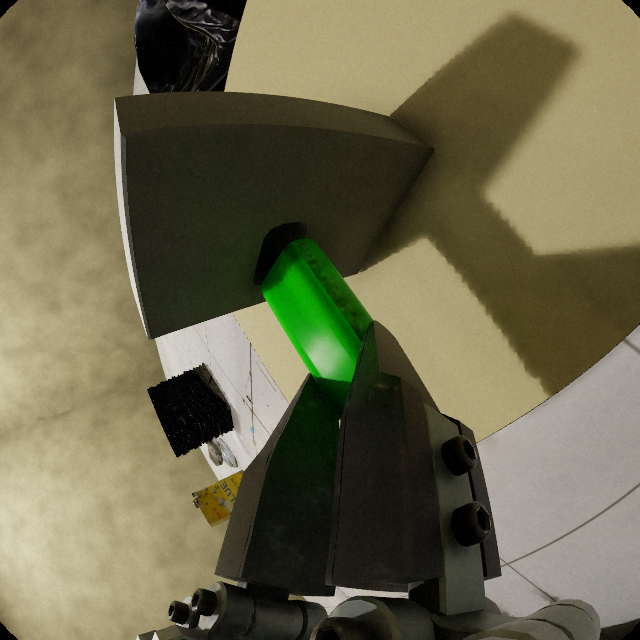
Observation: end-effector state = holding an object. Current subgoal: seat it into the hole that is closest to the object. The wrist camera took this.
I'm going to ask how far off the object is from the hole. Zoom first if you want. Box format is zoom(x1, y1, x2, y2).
zoom(180, 150, 440, 410)
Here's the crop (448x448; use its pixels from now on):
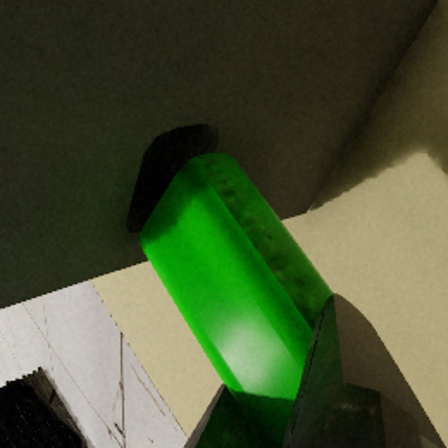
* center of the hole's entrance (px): [171, 182]
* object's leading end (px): [184, 201]
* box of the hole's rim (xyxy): [125, 124, 219, 232]
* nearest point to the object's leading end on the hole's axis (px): [180, 195]
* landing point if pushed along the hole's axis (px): [174, 187]

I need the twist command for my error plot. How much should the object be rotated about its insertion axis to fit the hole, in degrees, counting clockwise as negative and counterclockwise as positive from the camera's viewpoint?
12.6°

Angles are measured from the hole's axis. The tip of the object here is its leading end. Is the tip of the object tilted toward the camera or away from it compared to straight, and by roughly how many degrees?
Toward the camera, 3.0°

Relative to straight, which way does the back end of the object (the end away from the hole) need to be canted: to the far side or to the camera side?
Camera side

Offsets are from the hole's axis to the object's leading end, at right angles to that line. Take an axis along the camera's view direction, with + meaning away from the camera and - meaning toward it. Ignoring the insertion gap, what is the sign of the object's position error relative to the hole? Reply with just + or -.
+

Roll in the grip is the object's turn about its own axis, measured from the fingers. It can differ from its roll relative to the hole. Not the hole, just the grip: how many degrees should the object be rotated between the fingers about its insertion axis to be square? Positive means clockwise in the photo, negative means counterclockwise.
10.8°

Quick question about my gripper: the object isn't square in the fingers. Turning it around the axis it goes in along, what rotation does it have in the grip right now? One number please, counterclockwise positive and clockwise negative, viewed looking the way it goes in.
10.8°
